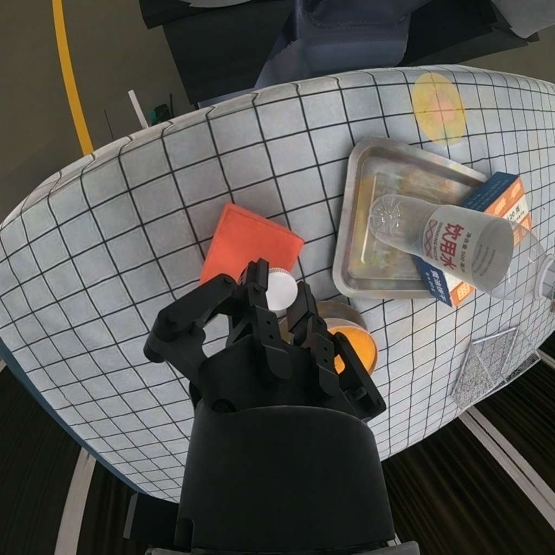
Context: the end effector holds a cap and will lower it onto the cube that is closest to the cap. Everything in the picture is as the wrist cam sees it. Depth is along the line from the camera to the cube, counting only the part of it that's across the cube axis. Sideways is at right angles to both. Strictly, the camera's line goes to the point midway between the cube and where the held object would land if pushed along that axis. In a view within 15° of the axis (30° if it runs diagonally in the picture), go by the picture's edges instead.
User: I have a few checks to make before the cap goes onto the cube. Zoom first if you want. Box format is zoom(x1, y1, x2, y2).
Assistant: zoom(100, 170, 370, 440)
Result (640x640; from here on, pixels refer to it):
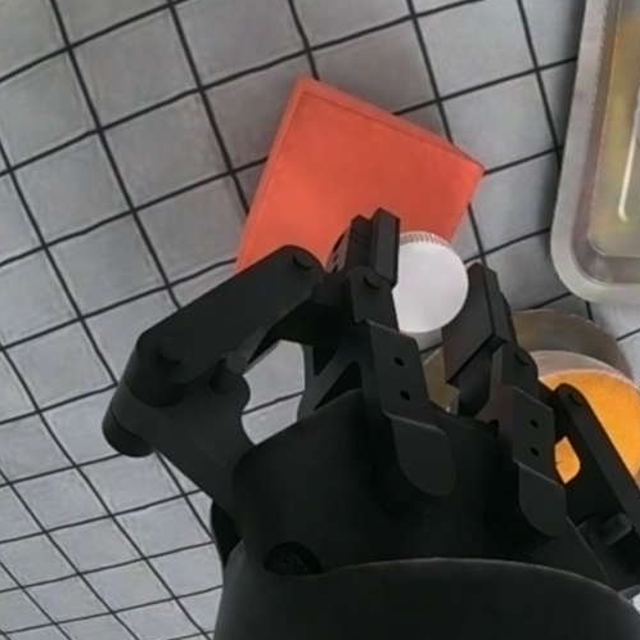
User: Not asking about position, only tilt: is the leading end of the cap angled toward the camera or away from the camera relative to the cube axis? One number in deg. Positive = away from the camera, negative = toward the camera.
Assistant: 3
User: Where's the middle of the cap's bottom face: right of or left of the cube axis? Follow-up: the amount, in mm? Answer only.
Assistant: 10.2 mm right
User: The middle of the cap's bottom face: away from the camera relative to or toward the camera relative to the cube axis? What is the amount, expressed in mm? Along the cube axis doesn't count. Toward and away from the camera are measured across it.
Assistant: 14.7 mm away
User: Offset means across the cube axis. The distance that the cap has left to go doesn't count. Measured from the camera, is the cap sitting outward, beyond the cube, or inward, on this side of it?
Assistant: Outward
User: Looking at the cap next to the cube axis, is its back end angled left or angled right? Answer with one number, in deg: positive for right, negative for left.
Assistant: -2
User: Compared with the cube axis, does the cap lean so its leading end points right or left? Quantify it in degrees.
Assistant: 2 degrees right
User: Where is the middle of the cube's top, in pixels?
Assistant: (356, 225)
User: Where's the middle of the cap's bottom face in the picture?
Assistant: (414, 275)
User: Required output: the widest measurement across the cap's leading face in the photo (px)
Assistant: 94
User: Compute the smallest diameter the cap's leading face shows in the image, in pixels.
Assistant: 87
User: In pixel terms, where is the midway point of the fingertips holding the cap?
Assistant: (420, 272)
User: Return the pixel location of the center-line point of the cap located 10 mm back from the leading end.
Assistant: (419, 287)
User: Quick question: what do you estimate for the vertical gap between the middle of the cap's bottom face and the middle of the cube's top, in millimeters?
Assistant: 23.4
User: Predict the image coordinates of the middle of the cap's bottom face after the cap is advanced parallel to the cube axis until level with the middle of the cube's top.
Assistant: (400, 249)
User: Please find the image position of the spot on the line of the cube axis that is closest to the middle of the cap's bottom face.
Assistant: (365, 249)
